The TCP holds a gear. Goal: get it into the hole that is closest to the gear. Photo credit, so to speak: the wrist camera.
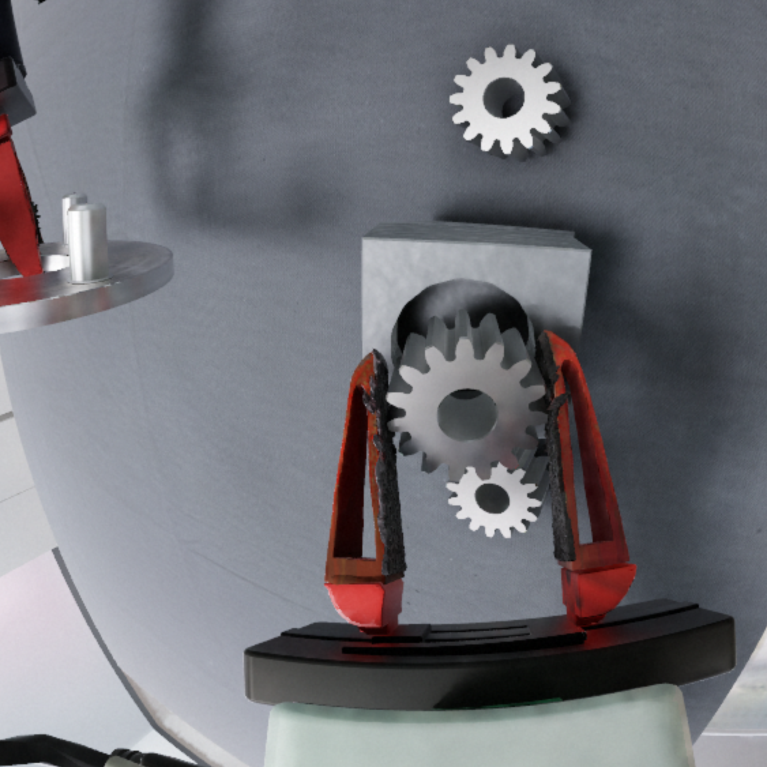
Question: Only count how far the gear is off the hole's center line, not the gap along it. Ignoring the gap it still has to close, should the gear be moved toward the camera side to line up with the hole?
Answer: Yes

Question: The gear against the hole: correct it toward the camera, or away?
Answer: toward the camera
